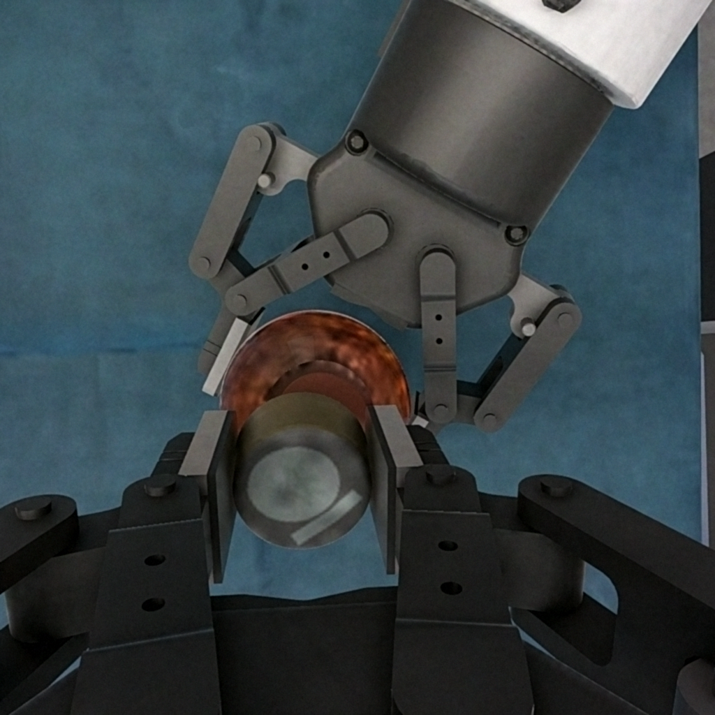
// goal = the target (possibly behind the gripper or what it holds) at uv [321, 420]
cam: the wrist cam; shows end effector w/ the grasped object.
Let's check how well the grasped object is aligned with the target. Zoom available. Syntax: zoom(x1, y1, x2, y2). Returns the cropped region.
zoom(150, 300, 400, 550)
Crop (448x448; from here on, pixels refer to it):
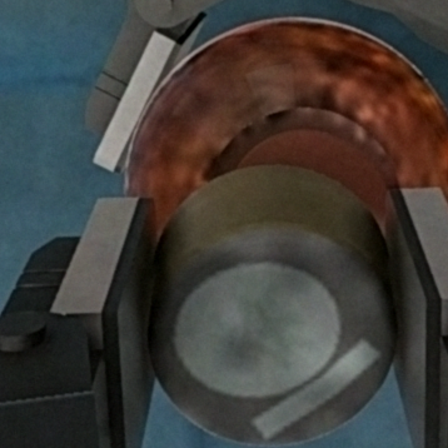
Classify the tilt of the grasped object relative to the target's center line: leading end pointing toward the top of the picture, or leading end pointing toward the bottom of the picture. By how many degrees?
up, 18.0°
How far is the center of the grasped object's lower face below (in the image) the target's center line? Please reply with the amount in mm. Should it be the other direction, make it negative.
5.6
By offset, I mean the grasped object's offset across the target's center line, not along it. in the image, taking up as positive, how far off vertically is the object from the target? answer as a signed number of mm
-5.6 mm
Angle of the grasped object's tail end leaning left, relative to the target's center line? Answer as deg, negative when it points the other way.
-0.4
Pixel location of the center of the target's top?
x=307, y=215
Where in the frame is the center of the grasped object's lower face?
x=272, y=274
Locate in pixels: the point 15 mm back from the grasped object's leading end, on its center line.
x=274, y=330
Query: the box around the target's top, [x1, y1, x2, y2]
[222, 131, 390, 299]
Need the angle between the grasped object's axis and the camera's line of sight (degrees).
25.9°
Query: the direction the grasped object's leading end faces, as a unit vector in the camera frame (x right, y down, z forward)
[-0.09, -0.31, 0.95]
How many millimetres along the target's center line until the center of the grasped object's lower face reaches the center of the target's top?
Unclear from nearly end-on: roughly 15 to 34 mm. A side view would settle it.
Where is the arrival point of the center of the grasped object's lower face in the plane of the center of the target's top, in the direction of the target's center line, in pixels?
x=270, y=253
